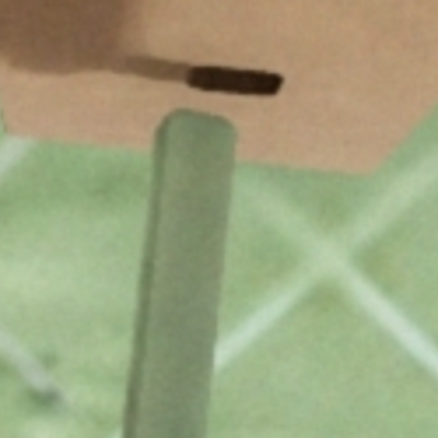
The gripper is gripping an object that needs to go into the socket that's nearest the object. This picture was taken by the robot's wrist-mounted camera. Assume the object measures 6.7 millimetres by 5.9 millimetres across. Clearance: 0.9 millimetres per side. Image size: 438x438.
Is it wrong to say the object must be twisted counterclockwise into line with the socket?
No
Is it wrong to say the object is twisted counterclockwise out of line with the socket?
Yes
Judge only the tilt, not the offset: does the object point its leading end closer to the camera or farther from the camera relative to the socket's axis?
farther
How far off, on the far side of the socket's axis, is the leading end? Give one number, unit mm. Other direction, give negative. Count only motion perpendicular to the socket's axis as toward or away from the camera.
-2
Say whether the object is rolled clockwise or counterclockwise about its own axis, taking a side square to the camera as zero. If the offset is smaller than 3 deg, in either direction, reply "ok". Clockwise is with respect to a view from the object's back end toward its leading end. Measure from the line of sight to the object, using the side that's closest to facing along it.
clockwise
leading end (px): (196, 123)
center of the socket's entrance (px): (233, 81)
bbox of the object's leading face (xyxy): [150, 101, 243, 143]
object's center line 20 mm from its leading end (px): (173, 343)
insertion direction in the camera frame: [0.11, -0.99, 0.03]
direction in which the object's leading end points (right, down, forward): [0.11, -0.97, 0.22]
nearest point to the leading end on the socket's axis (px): (228, 130)
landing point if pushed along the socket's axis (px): (201, 72)
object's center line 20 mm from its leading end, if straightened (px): (171, 351)
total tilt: 11 deg
